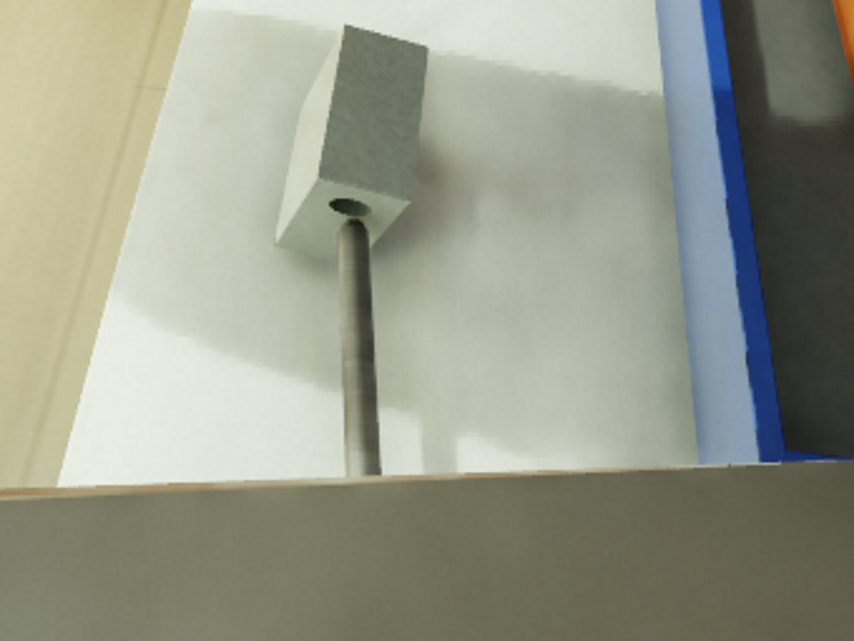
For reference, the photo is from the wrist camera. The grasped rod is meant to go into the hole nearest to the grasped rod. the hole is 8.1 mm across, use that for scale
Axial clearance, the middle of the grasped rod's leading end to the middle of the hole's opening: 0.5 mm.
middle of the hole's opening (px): [350, 207]
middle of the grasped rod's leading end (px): [352, 221]
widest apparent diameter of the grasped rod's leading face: 28 px
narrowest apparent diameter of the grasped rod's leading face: 10 px
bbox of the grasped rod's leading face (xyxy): [338, 216, 366, 227]
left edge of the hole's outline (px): [329, 203]
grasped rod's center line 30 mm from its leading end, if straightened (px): [326, 391]
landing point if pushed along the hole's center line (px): [352, 219]

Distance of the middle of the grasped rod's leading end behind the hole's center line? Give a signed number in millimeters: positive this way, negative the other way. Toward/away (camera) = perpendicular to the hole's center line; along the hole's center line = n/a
5.5

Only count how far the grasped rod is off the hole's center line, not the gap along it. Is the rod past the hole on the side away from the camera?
Yes

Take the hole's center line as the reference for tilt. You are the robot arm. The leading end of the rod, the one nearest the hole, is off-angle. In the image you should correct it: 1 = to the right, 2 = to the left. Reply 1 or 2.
1

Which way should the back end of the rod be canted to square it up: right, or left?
It should be canted left.
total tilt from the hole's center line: 11 deg
